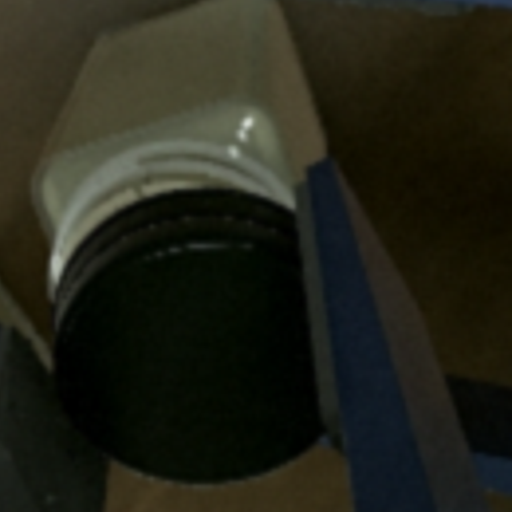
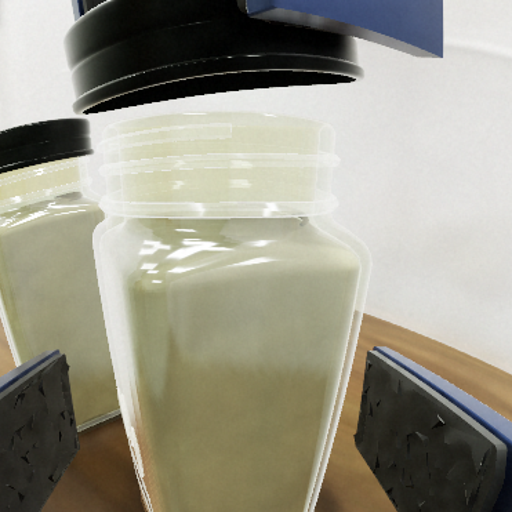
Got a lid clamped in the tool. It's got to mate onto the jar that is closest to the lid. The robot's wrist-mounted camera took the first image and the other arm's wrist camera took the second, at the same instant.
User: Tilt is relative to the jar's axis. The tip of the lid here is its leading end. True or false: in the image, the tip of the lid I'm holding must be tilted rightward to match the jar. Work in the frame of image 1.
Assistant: True
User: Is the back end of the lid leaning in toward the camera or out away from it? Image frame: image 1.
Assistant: away
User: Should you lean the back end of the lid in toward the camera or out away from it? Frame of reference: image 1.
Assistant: toward
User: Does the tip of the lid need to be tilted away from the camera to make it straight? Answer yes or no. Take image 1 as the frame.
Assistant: yes
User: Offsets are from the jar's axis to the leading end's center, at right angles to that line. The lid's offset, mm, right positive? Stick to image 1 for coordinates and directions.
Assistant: 3.8 mm
